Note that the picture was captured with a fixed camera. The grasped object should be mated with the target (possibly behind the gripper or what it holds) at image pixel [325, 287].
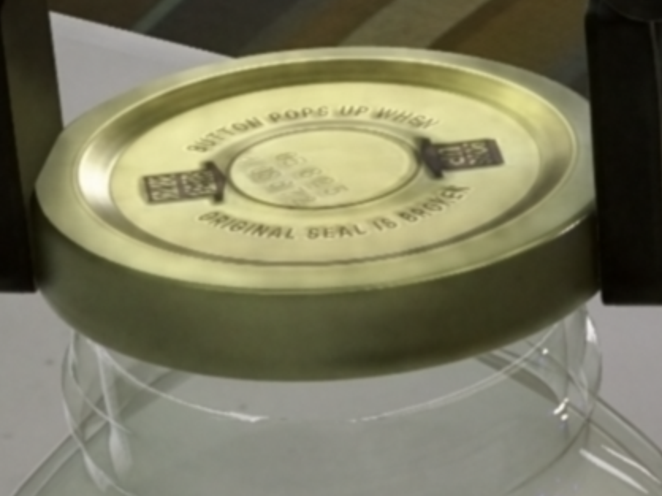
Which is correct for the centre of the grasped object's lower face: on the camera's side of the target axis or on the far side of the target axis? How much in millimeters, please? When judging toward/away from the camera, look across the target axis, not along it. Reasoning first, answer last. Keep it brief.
Bottom at (330, 249), target at (325, 287)
Gap along the axis ≈ 5.1 mm
Pushed straight on, it lands at (333, 288)
Its miss has a component of 0.9 px towards the camera
Scale that way ≈ 4.67 px/mm
Offset = 0.9 / 4.67 = 0.2 mm
Answer: camera's side, 0.2 mm
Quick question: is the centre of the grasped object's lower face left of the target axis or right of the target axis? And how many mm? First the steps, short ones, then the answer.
Bottom at (330, 249), target at (325, 287)
Gap along the axis ≈ 5.1 mm
Pushed straight on, it lands at (333, 288)
Its miss has a component of 7.6 px right
Scale that way ≈ 8.97 px/mm
Offset = 7.6 / 8.97 = 0.8 mm
Answer: right, 0.8 mm
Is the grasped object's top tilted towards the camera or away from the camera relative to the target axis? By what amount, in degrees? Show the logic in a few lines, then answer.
If it were straight, the grasped object would be seen about 59° from end-on
It's seen about 65° from end-on
Its top leans 65 - 59 = 6° away from the camera, so its bottom points towards the camera
Answer: away, 6°
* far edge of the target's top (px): (316, 160)
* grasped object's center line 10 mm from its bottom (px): (325, 167)
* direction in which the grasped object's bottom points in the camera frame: [0.06, 0.91, 0.42]
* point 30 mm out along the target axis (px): (309, 51)
